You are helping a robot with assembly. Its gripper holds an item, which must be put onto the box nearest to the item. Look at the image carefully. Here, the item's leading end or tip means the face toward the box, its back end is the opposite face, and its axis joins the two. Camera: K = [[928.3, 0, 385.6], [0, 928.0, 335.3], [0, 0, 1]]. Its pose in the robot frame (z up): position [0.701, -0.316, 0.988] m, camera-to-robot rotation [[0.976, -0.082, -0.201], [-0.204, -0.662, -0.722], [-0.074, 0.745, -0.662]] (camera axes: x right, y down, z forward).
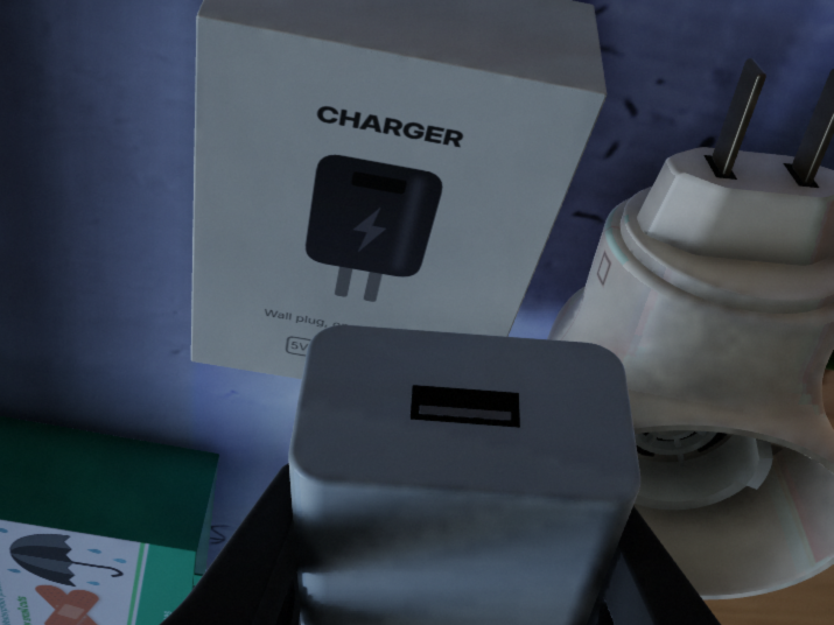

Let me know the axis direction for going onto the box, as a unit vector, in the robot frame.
[0.00, 0.00, -1.00]
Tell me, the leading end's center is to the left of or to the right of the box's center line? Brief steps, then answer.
Leading end at [451, 446], box at [364, 250]
Gap along the axis ≈ 32.3 mm
Pushed straight on, it lands at [456, 287]
Its miss has a component of 94.2 px right
Scale that way ≈ 6.09 px/mm
Offset = 94.2 / 6.09 = 15.5 mm
=> Right
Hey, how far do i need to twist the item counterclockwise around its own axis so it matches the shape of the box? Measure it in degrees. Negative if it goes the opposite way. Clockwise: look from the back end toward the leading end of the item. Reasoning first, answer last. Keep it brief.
Across its leading end, its midline runs from [324, 437] to [578, 456]
Matched to the box, that would run from [325, 426] to [574, 467]
So it's rolled about 8° counterclockwise
=> -8
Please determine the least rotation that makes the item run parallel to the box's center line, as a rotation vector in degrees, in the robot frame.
[3, -1, 0]
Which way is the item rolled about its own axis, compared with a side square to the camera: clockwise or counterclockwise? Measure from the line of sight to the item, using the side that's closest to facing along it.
Clockwise
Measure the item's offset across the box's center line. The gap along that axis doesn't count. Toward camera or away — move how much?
6.9 mm toward the camera.
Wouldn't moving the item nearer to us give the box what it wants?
Yes
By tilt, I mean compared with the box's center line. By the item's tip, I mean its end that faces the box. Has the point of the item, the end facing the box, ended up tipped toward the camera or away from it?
Away from it
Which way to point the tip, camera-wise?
Toward the camera.
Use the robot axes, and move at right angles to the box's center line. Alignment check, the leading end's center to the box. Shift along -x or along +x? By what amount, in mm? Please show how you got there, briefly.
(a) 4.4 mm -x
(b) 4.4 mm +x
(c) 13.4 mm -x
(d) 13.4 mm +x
Move right ≈ -15.5 mm, along [0.97, -0.24, 0.00]
Move to the far side ≈ -6.9 mm, along [-0.24, -0.97, 0.00]
x: -15.5 × 0.97 + -6.9 × -0.24 = -13.4 mm
=> c
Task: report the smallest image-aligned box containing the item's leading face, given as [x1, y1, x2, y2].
[321, 320, 613, 545]
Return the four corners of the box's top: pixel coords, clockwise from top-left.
[194, 12], [610, 93], [479, 410], [189, 362]
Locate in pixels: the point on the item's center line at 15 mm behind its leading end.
[448, 537]
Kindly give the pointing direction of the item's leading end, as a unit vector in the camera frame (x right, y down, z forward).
[0.07, -0.71, 0.70]
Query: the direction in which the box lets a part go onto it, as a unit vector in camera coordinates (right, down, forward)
[0.07, -0.75, 0.66]
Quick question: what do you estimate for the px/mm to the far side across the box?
4.5
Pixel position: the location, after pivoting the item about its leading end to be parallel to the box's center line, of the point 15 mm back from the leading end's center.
[448, 539]
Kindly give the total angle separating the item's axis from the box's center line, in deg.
3
